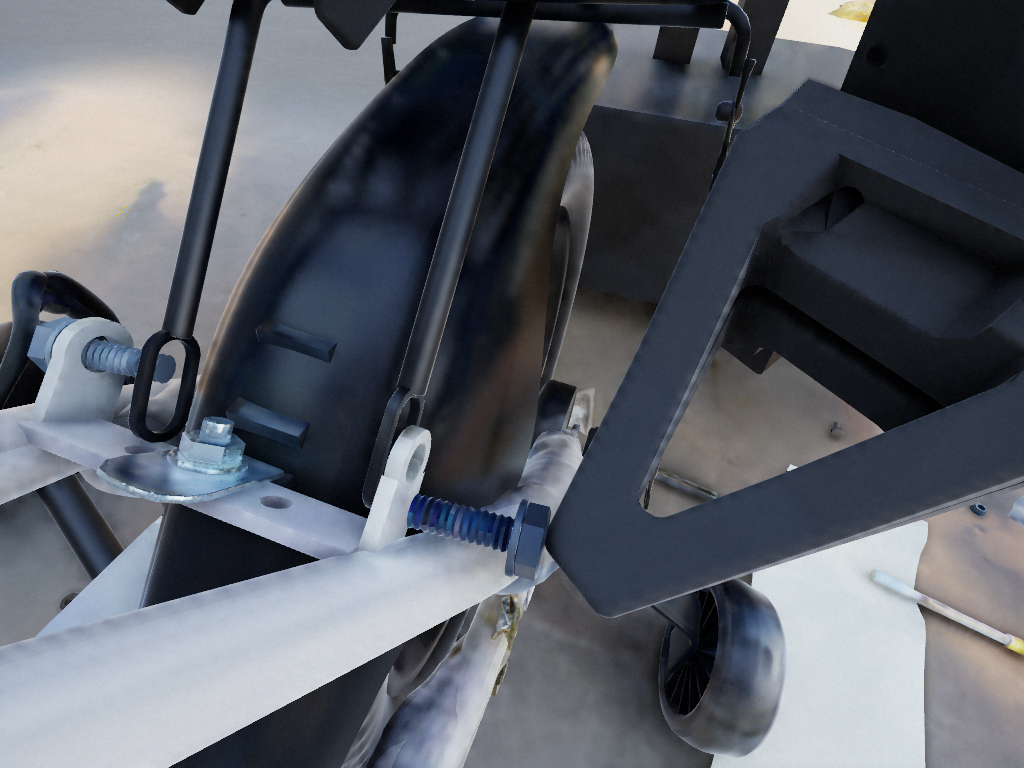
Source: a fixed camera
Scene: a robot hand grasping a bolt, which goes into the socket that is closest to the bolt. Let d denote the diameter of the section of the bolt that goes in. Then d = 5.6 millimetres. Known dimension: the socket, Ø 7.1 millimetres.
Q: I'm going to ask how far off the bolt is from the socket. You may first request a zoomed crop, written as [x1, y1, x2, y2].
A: [270, 360, 580, 670]
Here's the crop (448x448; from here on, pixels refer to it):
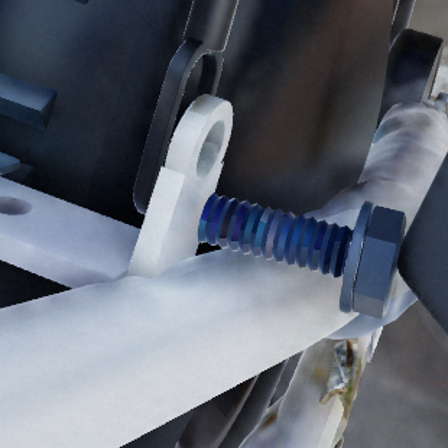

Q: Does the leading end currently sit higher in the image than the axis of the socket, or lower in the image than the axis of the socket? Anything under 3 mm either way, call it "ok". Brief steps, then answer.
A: Leading end at [208, 217], socket at [211, 149]
Gap along the axis ≈ 2.7 mm
Pushed straight in, it lands at [186, 210]
Its miss has a component of 65.4 px down in the image
Scale that way ≈ 8.89 px/mm
Offset = 65.4 / 8.89 = 7.4 mm
Final answer: Lower

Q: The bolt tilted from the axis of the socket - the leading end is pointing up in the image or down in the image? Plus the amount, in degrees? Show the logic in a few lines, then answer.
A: Leading end at [208, 217]
20 mm back along its center line: [379, 261]
If it were straight, that would be at [375, 275]
The difference has a component of 14.2 px up in the image
At about 9.57 px/mm, that's 14.2 / 9.57 = 1.5 mm
Its rear end leans asin(1.5 / 20) = 4° that way, so its leading end points down in the image
Final answer: Down, 4 degrees
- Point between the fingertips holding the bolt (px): [435, 318]
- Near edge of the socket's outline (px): [202, 144]
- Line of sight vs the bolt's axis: 73 degrees
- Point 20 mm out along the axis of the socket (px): [372, 201]
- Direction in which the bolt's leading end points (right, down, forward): [-0.97, -0.20, 0.16]
